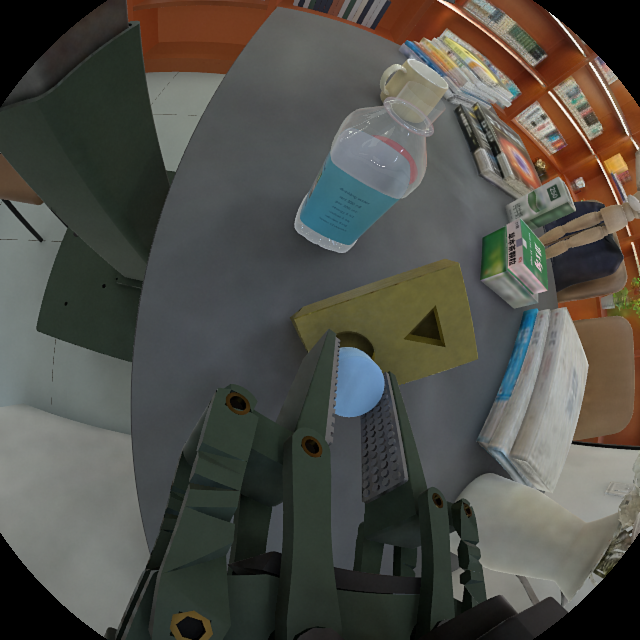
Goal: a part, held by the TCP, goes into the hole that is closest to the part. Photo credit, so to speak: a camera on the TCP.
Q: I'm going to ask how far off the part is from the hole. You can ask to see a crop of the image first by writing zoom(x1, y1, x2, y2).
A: zoom(280, 290, 410, 420)
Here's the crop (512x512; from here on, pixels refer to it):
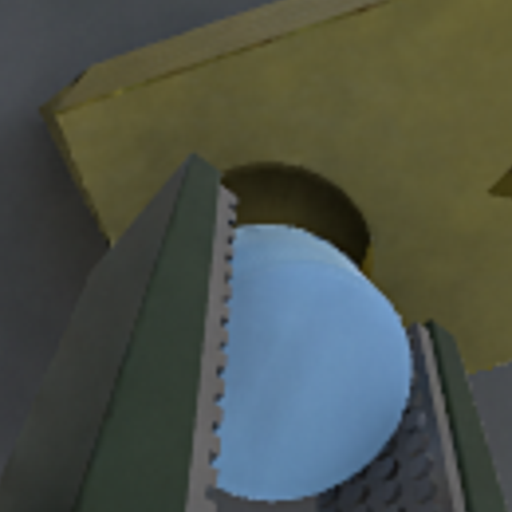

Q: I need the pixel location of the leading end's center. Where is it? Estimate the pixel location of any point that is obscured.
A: [258, 337]

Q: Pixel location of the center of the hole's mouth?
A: [269, 259]

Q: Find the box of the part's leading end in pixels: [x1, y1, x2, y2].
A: [141, 223, 370, 444]

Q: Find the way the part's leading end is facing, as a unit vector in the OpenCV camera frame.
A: [-0.11, -0.12, 0.99]

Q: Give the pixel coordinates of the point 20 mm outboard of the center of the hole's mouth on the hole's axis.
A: [261, 322]

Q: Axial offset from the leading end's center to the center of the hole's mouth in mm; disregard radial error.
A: 24.3 mm

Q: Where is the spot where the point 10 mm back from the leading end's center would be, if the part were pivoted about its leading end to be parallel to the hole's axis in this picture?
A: [253, 377]

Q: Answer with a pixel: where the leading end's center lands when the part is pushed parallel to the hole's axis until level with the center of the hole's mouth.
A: [269, 259]

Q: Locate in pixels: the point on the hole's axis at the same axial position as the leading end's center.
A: [259, 337]

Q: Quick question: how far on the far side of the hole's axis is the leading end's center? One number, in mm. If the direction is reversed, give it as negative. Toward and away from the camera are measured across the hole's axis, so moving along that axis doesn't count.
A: 0.0

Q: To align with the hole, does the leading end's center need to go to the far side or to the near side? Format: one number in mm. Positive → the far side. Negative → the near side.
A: 0.0

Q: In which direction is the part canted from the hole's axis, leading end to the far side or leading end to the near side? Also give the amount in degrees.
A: 13 degrees to the far side

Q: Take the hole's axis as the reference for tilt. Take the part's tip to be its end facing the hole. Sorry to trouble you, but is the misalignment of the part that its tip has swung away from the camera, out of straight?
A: Yes

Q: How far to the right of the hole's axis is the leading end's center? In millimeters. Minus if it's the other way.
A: 0.0

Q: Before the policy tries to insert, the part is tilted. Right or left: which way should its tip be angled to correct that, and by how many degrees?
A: Right, 14 degrees

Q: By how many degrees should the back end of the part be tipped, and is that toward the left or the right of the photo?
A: 14°, toward the left.

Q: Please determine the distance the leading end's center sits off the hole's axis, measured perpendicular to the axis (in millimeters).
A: 0.0
